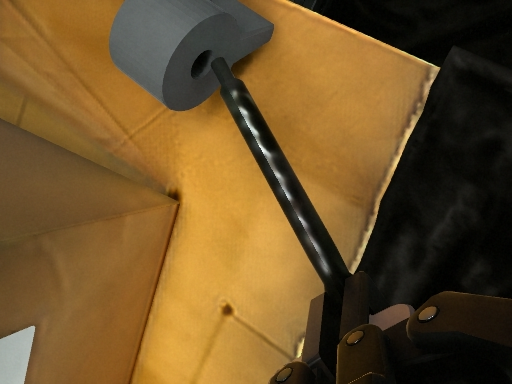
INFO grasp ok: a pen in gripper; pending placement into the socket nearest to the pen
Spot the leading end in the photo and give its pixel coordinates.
[217, 62]

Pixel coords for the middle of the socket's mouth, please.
[202, 64]

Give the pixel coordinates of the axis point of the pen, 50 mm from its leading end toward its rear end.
[276, 169]

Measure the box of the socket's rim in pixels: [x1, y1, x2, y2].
[190, 49, 214, 79]

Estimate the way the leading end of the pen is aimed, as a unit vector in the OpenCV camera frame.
[-0.44, -0.83, 0.34]

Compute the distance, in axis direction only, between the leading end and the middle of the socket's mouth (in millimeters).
4 mm

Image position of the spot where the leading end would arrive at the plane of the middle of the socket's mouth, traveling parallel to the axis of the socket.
[210, 57]

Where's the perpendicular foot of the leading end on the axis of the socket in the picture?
[209, 69]

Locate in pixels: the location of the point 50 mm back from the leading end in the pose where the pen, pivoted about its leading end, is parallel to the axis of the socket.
[319, 135]

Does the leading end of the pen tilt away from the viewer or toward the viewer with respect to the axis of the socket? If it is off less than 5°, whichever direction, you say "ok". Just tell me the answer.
away

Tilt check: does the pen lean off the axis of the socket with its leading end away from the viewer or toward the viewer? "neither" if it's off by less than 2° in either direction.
away

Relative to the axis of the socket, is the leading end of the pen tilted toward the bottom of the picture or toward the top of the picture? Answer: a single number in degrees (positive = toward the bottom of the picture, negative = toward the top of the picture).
-22

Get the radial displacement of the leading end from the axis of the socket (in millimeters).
4 mm
